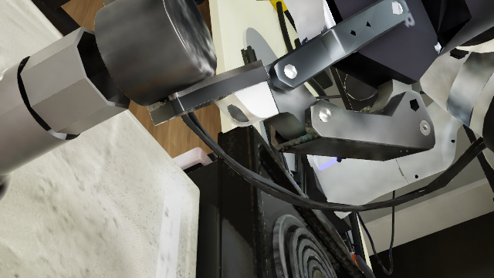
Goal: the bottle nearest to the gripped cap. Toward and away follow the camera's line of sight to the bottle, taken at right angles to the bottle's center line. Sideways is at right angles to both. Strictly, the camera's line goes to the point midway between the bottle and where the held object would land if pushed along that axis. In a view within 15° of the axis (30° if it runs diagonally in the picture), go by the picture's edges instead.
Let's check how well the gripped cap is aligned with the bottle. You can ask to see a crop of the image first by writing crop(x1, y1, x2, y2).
crop(0, 0, 220, 220)
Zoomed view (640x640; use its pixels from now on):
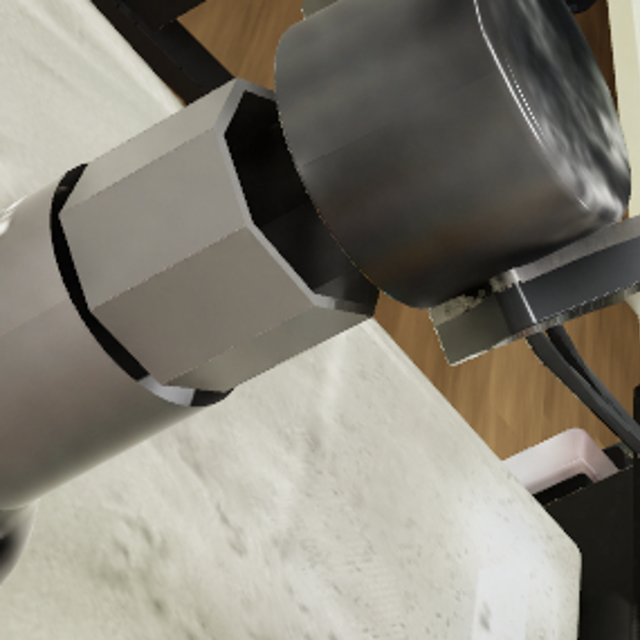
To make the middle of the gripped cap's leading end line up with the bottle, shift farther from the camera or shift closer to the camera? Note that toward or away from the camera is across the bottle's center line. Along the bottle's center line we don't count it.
closer
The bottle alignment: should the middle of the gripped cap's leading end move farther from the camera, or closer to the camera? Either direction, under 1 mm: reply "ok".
closer
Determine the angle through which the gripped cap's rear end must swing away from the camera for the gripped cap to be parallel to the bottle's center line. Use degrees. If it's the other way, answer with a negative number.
-1
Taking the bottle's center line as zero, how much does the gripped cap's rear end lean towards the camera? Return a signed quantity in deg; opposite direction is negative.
-1
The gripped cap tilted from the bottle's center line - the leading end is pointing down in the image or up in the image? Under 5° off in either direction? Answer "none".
none
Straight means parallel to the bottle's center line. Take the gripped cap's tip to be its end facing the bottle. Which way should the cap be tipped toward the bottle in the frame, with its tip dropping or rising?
dropping
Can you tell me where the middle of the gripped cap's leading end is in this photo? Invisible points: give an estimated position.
(366, 167)
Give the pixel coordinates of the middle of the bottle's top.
(306, 198)
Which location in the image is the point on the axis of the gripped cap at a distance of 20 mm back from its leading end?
(526, 91)
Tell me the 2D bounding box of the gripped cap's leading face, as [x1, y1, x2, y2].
[269, 23, 451, 311]
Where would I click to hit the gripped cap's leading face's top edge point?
(291, 21)
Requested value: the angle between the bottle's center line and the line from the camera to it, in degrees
63°
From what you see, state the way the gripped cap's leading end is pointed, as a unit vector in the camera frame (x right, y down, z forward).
[-0.89, 0.36, 0.27]
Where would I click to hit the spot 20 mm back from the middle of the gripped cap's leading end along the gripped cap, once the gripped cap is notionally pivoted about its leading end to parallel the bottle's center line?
(521, 84)
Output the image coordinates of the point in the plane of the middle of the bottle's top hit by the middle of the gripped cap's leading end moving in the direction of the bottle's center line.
(320, 192)
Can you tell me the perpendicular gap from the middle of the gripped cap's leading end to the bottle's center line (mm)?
3.7 mm
